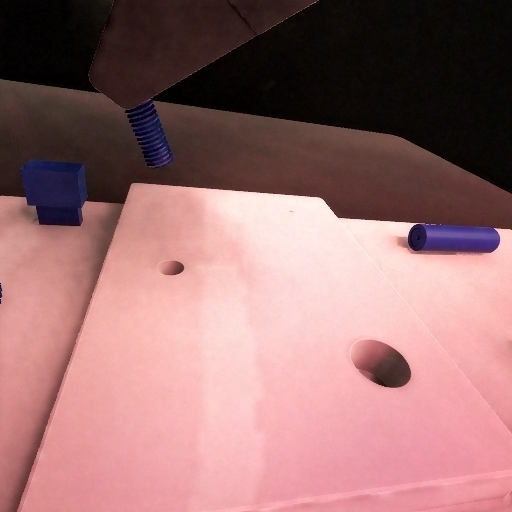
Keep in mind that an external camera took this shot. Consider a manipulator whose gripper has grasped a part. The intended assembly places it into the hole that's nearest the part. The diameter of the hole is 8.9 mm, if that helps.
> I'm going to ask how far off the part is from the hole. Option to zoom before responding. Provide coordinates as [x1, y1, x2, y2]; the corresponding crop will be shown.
[20, 50, 270, 300]
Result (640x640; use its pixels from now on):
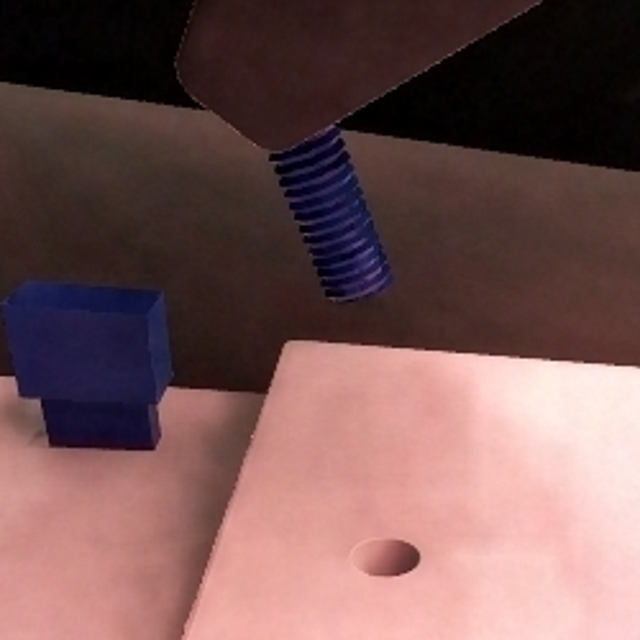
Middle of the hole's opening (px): (385, 556)
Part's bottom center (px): (361, 288)
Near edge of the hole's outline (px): (386, 575)
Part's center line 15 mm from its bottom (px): (307, 159)
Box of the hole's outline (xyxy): [351, 537, 419, 575]
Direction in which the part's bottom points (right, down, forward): [0.21, 0.75, 0.62]
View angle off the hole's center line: 55°
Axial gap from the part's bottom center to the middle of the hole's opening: 35 mm
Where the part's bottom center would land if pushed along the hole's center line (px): (359, 533)
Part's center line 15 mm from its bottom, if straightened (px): (361, 154)
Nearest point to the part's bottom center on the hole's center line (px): (392, 306)
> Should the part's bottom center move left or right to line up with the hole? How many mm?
Right, 4 mm
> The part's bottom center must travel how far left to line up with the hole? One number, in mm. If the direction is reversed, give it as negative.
-4
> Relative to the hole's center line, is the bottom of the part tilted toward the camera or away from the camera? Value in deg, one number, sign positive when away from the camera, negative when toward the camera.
3
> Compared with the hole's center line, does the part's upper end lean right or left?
Left
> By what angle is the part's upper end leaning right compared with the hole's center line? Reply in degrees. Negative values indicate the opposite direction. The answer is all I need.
-22
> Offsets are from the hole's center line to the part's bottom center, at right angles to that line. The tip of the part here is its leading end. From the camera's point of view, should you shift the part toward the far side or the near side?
The near side
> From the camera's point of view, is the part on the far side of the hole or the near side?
The far side
